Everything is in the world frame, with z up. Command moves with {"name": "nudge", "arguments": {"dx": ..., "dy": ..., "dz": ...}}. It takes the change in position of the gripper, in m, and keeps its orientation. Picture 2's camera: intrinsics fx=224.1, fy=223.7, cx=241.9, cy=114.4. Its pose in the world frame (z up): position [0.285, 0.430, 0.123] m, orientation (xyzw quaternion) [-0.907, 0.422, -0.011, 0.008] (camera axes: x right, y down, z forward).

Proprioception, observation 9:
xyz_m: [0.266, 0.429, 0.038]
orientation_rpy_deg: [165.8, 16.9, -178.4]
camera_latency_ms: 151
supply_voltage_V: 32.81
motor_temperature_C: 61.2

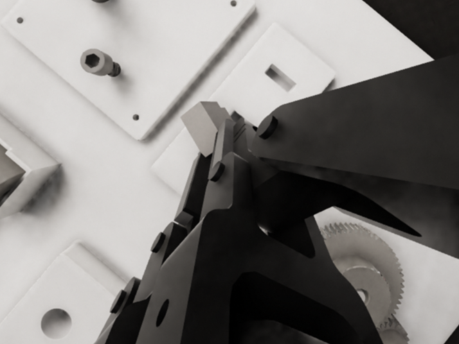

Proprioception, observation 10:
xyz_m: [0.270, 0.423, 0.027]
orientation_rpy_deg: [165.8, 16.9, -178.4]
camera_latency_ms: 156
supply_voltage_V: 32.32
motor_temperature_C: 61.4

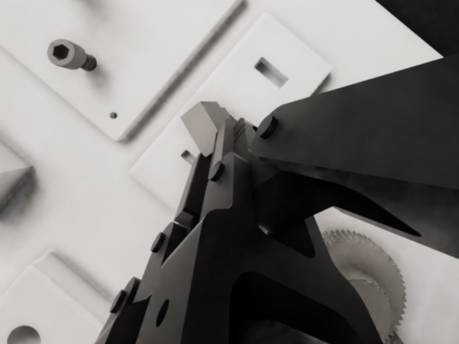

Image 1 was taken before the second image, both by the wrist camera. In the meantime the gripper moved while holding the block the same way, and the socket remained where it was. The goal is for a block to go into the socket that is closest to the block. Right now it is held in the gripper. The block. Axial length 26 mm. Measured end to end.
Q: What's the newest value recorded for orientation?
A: [165.8, 16.9, -178.4]
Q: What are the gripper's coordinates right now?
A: [0.270, 0.423, 0.027]
